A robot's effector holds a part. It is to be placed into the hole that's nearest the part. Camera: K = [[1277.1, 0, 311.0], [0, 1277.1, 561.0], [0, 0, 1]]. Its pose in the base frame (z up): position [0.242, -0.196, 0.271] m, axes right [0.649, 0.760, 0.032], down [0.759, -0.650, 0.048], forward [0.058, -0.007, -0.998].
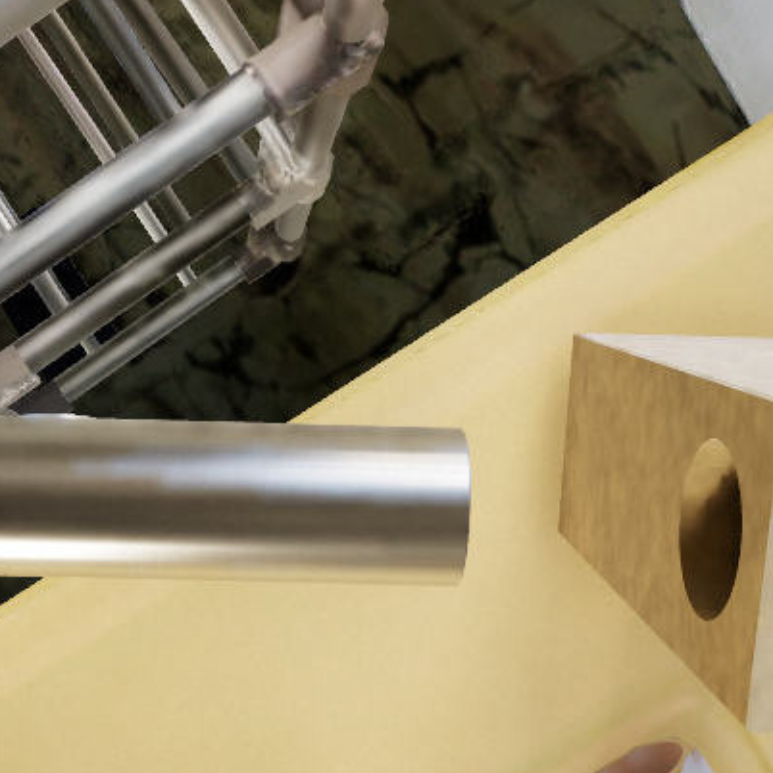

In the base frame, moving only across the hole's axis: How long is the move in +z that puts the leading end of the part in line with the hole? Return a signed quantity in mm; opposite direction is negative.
2.0

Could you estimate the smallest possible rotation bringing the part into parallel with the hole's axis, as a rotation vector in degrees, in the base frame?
[-1, 1, 0]

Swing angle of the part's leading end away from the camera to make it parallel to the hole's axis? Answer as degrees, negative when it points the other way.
1

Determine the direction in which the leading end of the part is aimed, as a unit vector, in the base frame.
[0.67, 0.74, 0.02]

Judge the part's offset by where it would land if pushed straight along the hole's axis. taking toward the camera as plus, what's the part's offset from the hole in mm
-2.0 mm
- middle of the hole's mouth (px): (708, 530)
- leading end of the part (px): (460, 507)
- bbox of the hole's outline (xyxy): [679, 439, 742, 620]
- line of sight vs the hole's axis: 71 deg
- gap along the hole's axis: 33.6 mm
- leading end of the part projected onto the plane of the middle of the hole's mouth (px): (704, 513)
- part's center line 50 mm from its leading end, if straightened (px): (91, 499)
